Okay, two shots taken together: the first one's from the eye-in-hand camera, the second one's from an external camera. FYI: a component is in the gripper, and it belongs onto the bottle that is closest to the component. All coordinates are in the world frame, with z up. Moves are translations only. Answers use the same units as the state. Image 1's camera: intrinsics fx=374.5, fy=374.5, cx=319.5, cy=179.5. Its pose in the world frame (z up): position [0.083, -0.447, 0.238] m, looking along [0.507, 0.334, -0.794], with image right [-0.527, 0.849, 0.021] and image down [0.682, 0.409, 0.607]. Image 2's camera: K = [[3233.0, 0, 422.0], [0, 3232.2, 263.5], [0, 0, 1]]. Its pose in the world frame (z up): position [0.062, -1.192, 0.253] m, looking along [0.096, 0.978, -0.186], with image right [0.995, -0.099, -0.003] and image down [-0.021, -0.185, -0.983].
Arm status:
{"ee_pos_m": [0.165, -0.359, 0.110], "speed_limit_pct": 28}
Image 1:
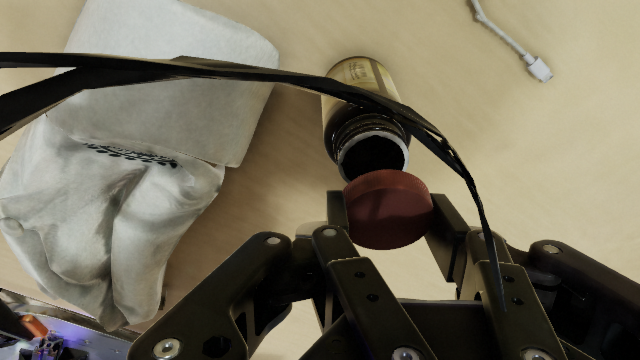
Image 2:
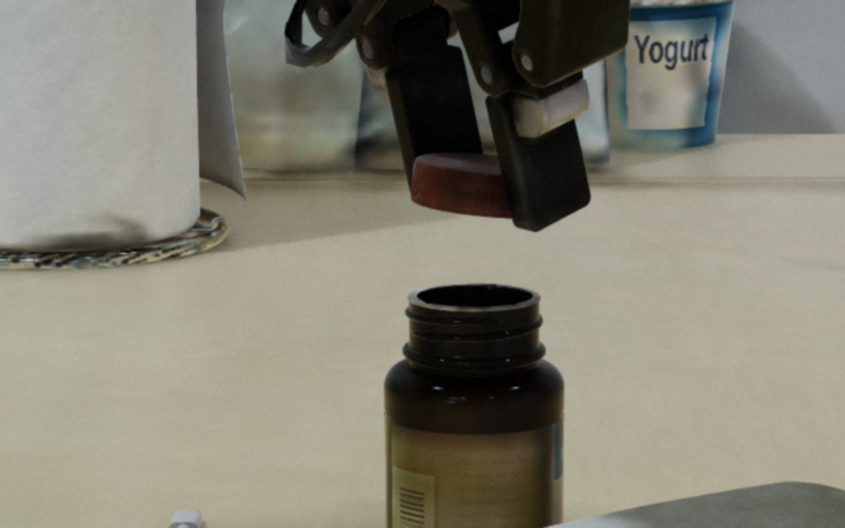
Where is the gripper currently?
[0.165, -0.359, 0.110]
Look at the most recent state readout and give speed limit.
28%
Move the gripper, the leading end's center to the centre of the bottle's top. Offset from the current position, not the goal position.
[-0.004, -0.005, -0.023]
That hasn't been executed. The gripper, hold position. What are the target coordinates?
[0.165, -0.359, 0.110]
